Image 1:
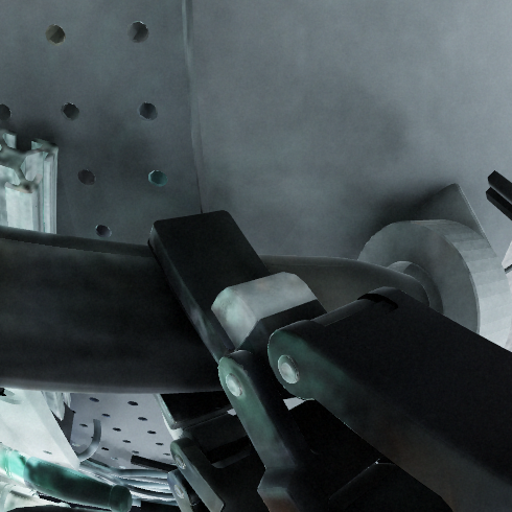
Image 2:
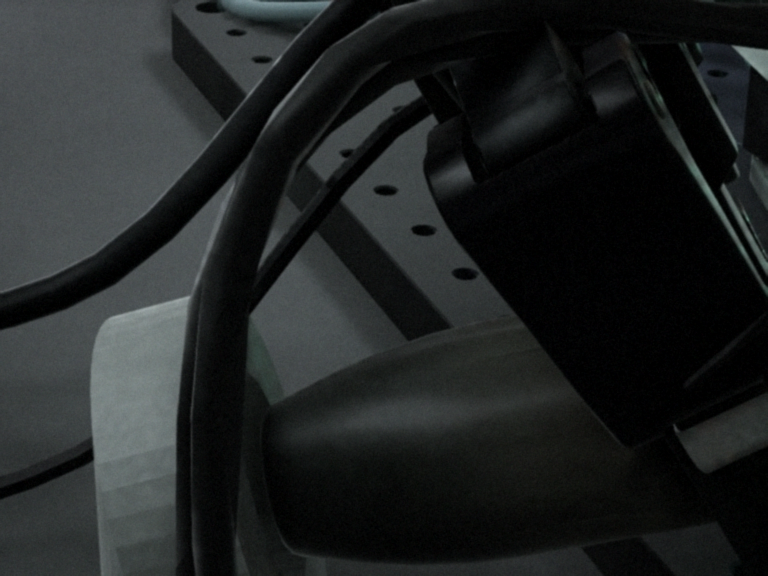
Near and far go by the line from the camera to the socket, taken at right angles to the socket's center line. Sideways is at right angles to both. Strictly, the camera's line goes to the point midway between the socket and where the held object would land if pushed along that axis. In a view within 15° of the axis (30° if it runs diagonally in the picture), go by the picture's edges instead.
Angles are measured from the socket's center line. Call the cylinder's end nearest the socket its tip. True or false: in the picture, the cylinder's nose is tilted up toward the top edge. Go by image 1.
False
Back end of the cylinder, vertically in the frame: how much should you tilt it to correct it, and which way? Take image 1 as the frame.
3°, down
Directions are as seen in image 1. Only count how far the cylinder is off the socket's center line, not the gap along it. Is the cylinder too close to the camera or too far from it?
Too close
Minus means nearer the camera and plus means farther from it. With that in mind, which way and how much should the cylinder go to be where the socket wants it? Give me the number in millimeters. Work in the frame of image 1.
+2.6 mm
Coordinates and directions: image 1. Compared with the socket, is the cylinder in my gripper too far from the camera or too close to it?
It's too close to the camera.
